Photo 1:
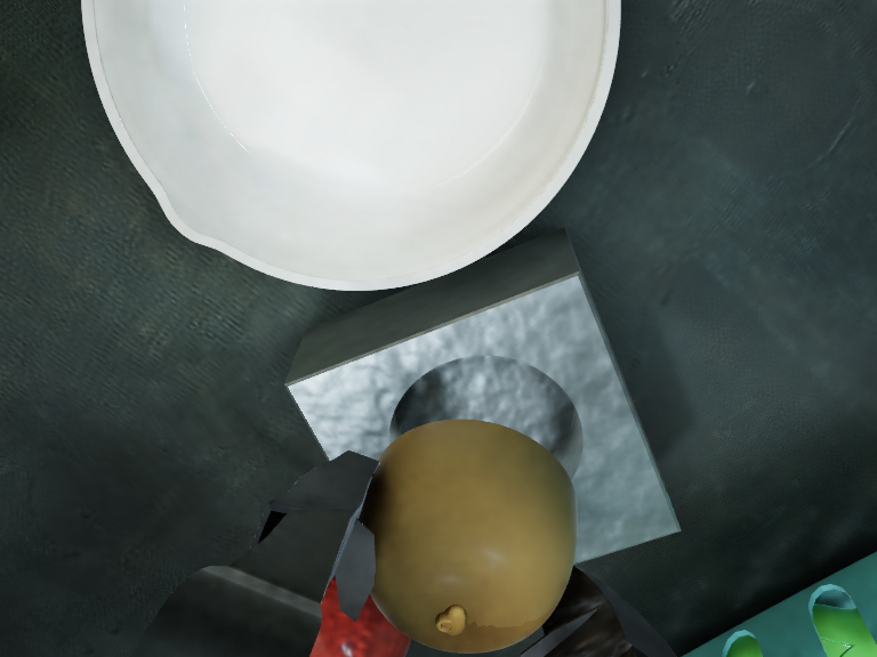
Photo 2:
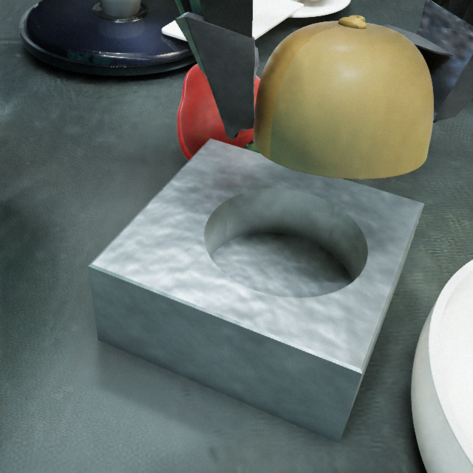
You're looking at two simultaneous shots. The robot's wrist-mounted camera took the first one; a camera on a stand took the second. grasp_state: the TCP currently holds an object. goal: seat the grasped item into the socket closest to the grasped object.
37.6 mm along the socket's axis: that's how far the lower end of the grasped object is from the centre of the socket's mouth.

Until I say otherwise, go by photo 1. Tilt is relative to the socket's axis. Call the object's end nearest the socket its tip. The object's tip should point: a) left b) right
a

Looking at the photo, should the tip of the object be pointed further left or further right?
It should be pointed further left.

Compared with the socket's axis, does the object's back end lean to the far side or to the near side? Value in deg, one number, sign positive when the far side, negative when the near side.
10

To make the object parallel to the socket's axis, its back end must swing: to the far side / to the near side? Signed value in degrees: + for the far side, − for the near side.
-10

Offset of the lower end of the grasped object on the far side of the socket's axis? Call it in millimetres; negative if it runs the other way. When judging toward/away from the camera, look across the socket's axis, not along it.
-10.0

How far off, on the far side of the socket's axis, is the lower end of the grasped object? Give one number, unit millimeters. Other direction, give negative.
-10.0
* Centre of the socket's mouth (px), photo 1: x=483, y=443
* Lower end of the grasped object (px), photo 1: x=470, y=497
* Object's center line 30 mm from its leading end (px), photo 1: x=454, y=611
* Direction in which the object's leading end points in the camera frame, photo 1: [0.13, -0.56, 0.82]
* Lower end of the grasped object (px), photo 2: x=338, y=146
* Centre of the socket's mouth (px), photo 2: x=286, y=237
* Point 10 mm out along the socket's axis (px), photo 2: x=290, y=213
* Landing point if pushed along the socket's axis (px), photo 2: x=317, y=249
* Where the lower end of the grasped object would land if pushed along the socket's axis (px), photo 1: x=469, y=411

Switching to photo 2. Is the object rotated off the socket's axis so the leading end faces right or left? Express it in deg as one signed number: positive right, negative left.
4
